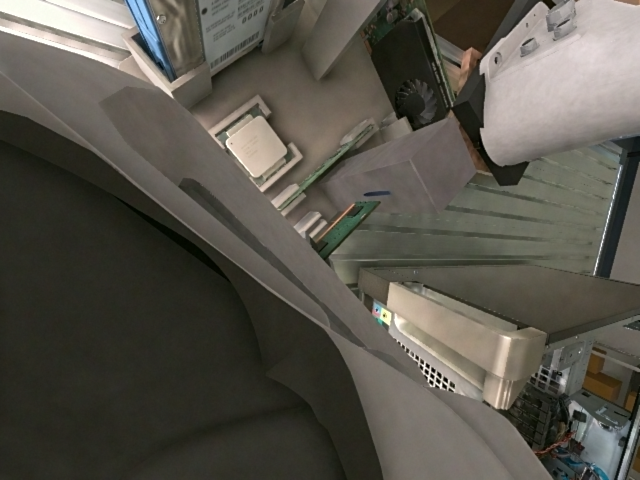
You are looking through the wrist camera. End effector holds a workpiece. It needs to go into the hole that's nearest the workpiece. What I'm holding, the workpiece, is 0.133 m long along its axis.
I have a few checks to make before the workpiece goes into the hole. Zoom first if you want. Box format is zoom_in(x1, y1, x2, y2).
zoom_in(280, 160, 430, 310)
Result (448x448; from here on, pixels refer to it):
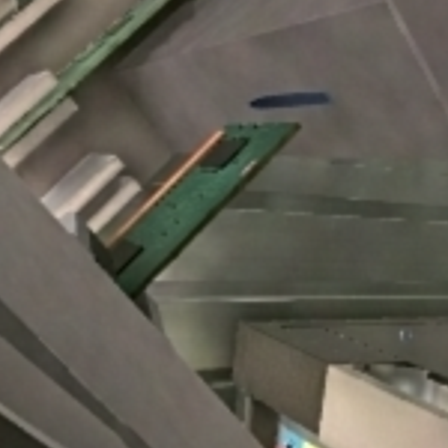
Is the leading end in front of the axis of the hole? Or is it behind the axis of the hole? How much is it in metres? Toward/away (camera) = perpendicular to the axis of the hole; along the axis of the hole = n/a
in front, 0.0077 m
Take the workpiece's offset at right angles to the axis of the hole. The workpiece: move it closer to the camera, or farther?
Farther
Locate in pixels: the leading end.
[260, 125]
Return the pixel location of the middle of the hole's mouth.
[285, 100]
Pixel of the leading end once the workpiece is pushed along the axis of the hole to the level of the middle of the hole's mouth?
[296, 89]
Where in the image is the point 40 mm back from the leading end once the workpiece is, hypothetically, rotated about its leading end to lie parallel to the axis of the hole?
[148, 238]
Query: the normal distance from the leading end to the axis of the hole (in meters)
0.0077 m
